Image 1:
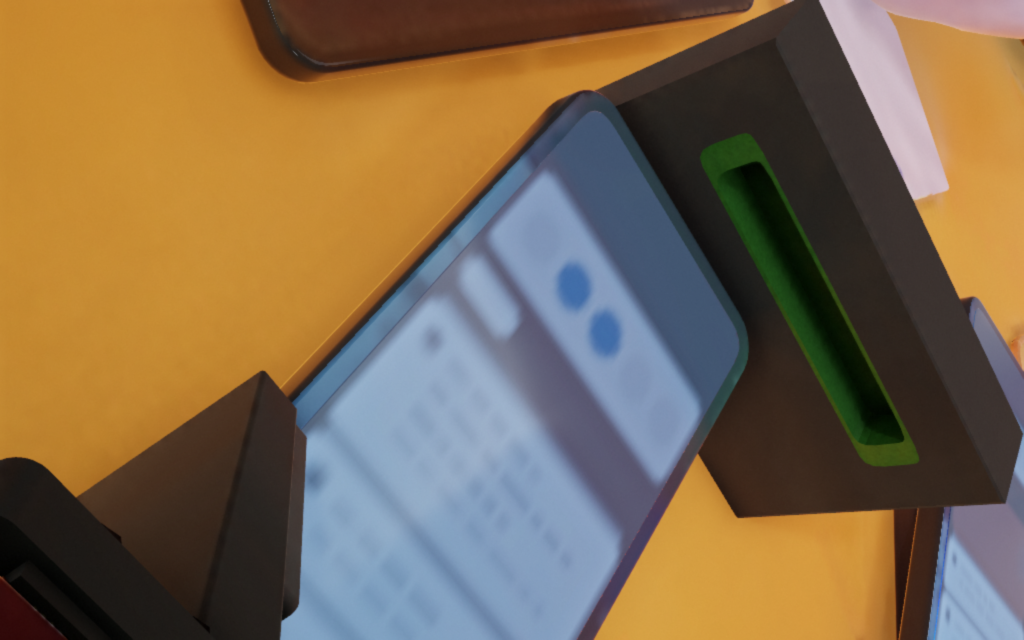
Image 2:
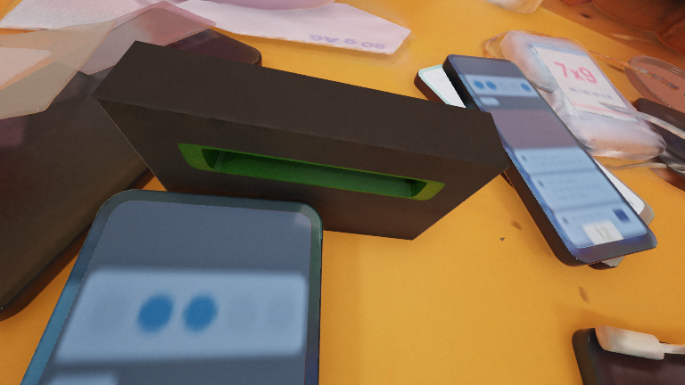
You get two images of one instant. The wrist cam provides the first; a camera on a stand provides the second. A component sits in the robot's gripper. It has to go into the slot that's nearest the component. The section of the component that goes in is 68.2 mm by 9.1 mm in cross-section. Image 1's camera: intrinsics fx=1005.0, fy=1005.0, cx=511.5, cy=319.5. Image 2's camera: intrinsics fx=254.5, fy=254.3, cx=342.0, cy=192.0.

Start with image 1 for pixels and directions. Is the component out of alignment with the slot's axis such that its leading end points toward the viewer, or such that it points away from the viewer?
toward

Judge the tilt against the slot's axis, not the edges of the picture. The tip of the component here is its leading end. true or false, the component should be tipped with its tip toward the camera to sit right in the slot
false

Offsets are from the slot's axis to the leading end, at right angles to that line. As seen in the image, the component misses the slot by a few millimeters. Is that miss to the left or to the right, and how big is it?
To the left, 34.6 mm

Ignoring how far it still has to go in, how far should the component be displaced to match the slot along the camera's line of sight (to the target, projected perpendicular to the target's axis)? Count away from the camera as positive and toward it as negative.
+4.6 mm
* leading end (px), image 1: (667, 220)
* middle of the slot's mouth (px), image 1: (813, 313)
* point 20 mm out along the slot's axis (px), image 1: (781, 373)
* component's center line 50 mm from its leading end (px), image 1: (548, 385)
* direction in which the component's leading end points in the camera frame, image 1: [0.50, -0.63, 0.59]
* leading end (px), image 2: (226, 199)
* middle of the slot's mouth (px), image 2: (320, 175)
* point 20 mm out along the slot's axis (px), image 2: (314, 234)
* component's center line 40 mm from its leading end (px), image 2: (199, 328)
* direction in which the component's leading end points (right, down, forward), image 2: [-0.01, -0.90, 0.44]
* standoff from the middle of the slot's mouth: 4.4 mm
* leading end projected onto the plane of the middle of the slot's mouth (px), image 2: (229, 188)
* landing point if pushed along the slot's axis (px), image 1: (676, 209)
